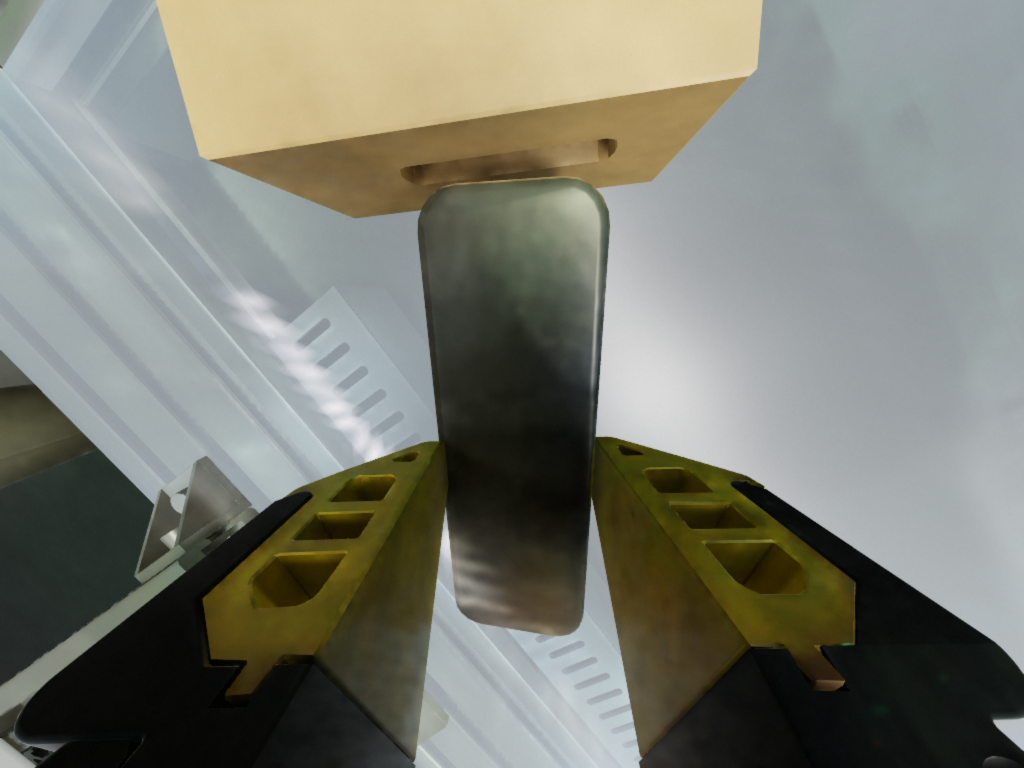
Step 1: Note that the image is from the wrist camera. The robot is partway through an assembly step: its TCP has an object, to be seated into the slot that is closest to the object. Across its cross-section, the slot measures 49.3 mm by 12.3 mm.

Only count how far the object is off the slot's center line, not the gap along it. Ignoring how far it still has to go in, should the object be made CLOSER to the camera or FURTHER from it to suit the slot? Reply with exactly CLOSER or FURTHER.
FURTHER
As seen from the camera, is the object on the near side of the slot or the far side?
near
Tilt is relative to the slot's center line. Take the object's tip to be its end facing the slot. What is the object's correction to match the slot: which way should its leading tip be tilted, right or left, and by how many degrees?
Left, 3.9 degrees
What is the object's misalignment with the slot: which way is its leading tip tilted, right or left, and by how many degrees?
Right, 3.9 degrees
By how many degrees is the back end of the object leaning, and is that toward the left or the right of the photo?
3.9°, toward the left.
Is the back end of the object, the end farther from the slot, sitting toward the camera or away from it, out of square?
Away from it
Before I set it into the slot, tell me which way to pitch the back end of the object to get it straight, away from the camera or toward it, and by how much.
Toward the camera by 4.6°
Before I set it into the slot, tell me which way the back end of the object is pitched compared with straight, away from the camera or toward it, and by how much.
Away from the camera by 4.6°
